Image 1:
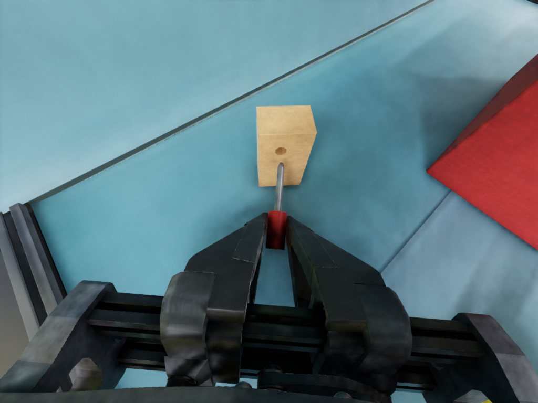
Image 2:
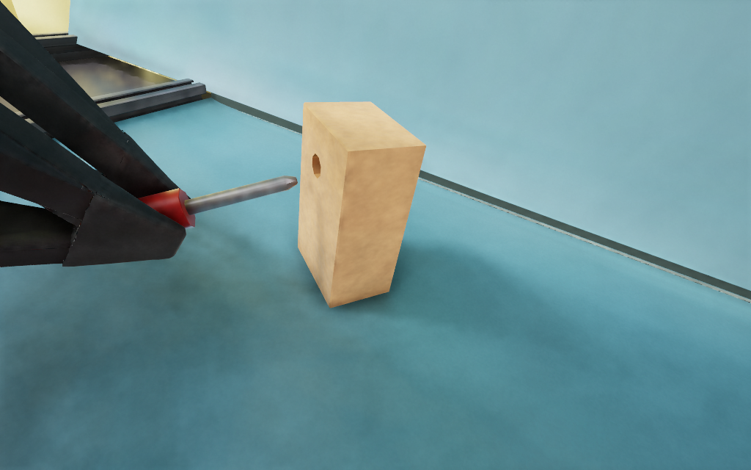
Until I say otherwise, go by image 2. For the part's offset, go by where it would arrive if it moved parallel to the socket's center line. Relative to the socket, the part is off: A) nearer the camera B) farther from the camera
B
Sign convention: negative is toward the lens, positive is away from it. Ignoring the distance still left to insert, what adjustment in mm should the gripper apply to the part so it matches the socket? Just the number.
-2.3
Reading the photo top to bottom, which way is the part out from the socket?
Toward the bottom
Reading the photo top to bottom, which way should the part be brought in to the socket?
Toward the top
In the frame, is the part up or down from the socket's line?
It's down from the line in the frame.
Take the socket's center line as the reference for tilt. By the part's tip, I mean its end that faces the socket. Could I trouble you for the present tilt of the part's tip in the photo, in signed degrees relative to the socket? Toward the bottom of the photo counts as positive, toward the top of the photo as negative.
-8°
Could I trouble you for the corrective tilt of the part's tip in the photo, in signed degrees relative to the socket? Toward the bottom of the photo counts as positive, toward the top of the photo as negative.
+8°
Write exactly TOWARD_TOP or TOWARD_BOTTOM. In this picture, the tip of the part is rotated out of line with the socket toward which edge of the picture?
TOWARD_TOP
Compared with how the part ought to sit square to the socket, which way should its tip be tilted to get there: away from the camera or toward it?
Away from the camera
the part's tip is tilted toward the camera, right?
yes
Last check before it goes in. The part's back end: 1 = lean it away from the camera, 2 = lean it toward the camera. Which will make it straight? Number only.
2
